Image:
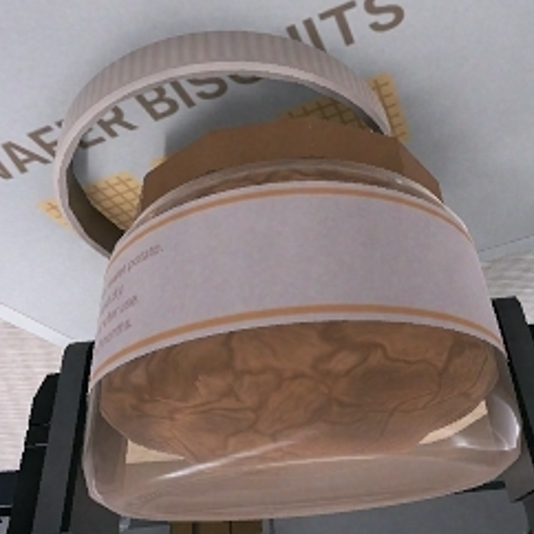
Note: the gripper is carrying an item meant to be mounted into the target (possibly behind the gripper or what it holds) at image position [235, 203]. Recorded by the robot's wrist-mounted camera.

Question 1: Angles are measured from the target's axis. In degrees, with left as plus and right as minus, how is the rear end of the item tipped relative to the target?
+3°

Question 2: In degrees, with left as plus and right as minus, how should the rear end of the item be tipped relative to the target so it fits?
-3°

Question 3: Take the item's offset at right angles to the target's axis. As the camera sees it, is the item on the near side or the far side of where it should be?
the far side

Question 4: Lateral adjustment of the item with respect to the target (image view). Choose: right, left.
Left

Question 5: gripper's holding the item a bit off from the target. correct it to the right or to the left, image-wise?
to the left

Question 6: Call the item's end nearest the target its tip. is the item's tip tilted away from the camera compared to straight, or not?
no

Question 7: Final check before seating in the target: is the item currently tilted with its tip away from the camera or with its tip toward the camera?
It is tilted with its tip 3° toward the camera.

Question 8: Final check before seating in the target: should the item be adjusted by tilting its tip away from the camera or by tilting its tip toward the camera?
It should be adjusted by tilting its tip 3° away from the camera.
